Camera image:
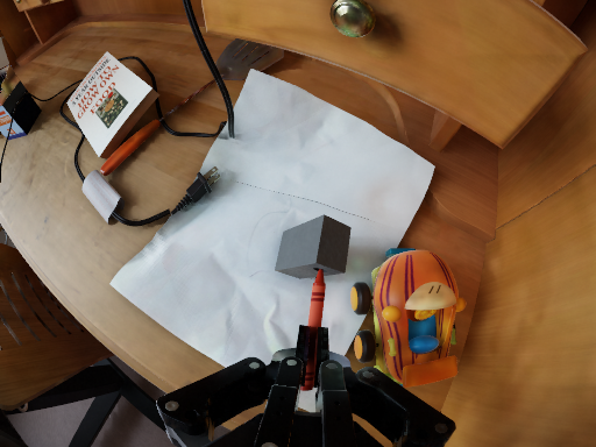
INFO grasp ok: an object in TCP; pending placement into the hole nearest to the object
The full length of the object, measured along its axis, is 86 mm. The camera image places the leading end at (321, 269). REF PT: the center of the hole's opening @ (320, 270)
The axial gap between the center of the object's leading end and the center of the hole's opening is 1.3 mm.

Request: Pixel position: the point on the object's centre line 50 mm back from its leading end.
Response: (313, 339)
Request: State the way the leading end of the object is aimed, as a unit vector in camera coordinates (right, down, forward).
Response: [0.12, -0.93, 0.35]
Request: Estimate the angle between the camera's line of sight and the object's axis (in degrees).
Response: 78.4°
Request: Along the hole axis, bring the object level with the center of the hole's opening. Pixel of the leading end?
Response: (321, 267)
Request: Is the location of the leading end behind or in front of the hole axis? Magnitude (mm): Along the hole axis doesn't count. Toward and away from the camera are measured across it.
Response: Hard to tell from this view: somewhere between 14 mm in front and 2 mm behind. I'd look again from closer, or from another side.
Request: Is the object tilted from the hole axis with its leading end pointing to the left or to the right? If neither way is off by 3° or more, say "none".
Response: Left
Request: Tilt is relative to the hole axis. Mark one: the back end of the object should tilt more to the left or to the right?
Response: left
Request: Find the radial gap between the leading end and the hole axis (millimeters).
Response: 8 mm
